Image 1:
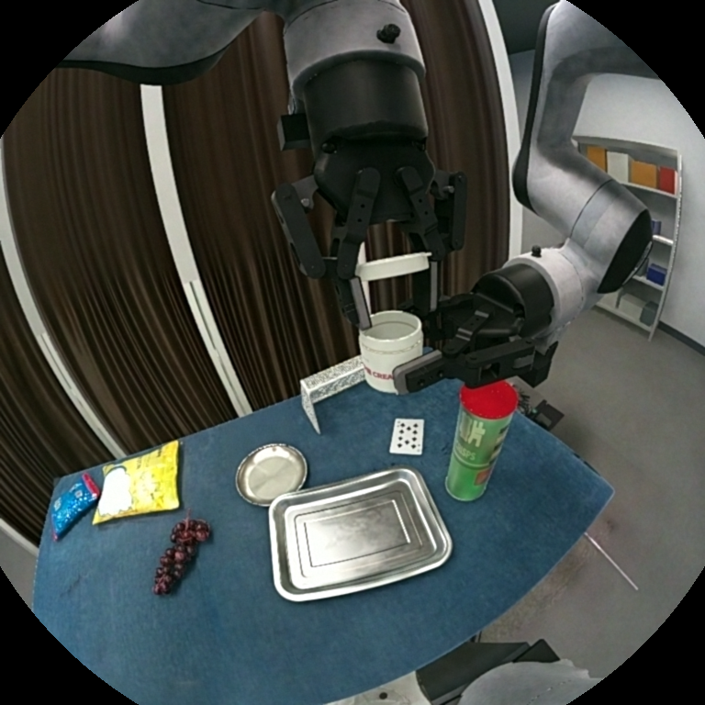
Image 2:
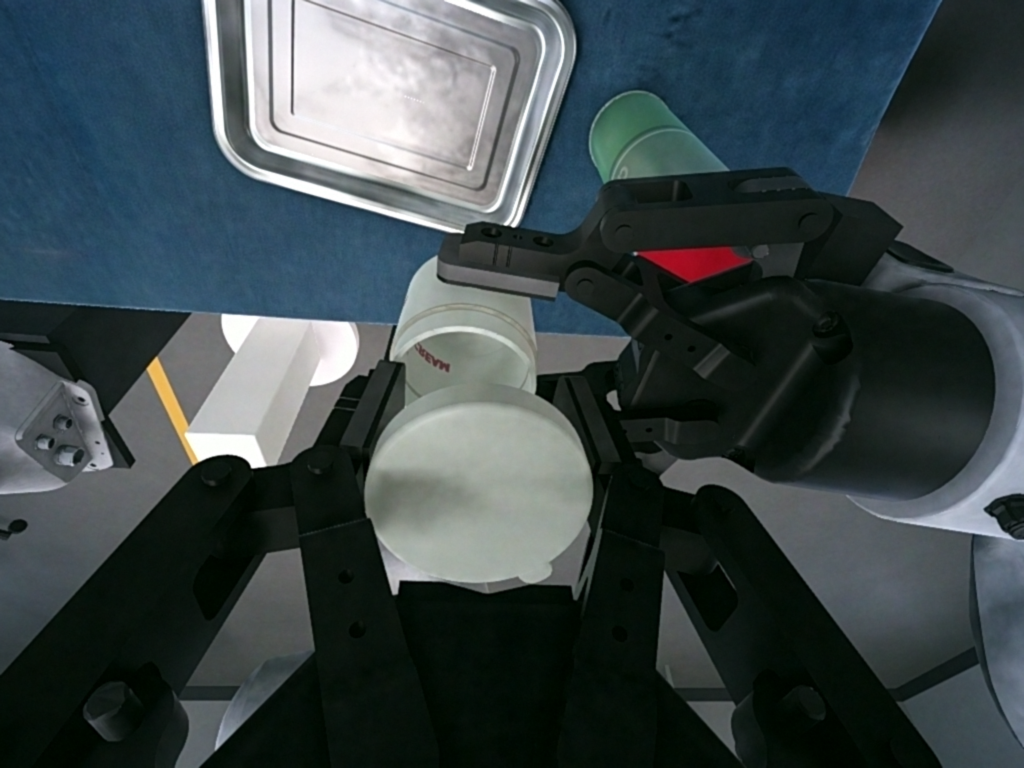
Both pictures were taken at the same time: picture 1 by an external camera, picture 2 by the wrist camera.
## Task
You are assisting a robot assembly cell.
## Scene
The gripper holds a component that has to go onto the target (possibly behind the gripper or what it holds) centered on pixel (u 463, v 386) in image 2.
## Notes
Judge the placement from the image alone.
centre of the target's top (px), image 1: [389, 324]
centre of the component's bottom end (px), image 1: [390, 273]
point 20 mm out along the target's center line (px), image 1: [387, 298]
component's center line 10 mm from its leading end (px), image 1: [387, 259]
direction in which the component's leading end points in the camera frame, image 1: [0.22, 0.93, 0.31]
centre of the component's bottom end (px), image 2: [480, 476]
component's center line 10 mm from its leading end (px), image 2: [480, 503]
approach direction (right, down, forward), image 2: [-0.02, -0.67, 0.74]
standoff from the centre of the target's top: 36 mm
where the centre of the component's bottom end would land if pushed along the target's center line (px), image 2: [483, 380]
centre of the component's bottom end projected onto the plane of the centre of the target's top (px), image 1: [394, 320]
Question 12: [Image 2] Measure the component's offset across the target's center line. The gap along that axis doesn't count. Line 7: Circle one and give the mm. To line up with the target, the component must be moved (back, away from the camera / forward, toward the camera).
Back, away from the camera, 3 mm
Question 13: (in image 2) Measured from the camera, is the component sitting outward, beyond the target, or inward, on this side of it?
Inward
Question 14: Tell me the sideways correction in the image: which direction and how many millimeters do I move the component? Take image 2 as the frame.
Left, 6 mm
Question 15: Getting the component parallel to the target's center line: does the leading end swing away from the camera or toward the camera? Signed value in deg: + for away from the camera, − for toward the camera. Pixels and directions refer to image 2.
-15
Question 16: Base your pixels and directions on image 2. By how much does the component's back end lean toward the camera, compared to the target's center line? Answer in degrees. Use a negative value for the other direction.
15
